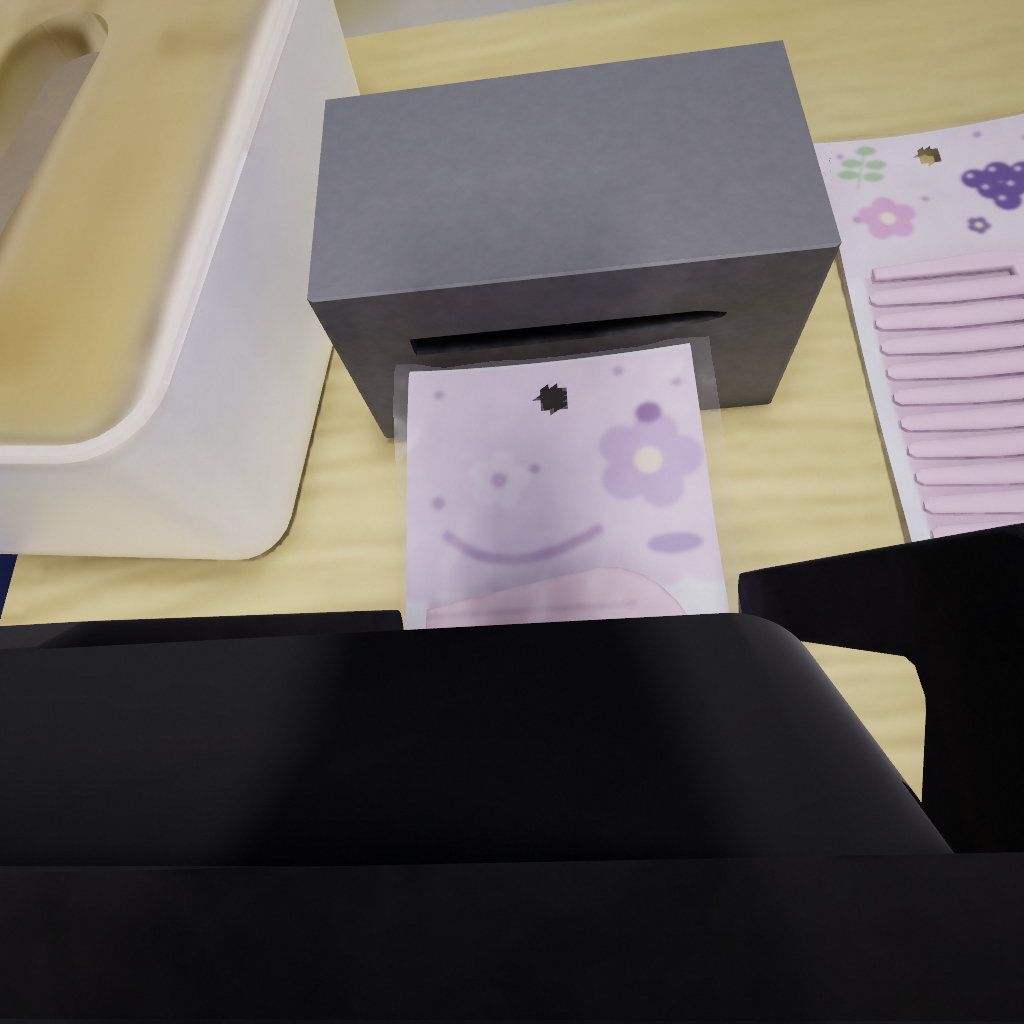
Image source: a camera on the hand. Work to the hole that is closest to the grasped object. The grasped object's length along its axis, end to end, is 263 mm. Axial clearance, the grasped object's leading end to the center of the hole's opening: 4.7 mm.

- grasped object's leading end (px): [549, 352]
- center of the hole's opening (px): [566, 332]
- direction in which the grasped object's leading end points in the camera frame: [-0.05, -0.93, 0.37]
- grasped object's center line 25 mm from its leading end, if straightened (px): [557, 459]
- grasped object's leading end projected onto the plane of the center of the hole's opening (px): [548, 333]
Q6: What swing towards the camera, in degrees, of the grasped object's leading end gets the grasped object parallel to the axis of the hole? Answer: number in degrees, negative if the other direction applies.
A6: -1
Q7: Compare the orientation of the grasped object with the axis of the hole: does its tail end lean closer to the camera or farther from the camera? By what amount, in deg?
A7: 1° farther
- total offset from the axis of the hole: 3.7 mm
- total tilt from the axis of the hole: 1°
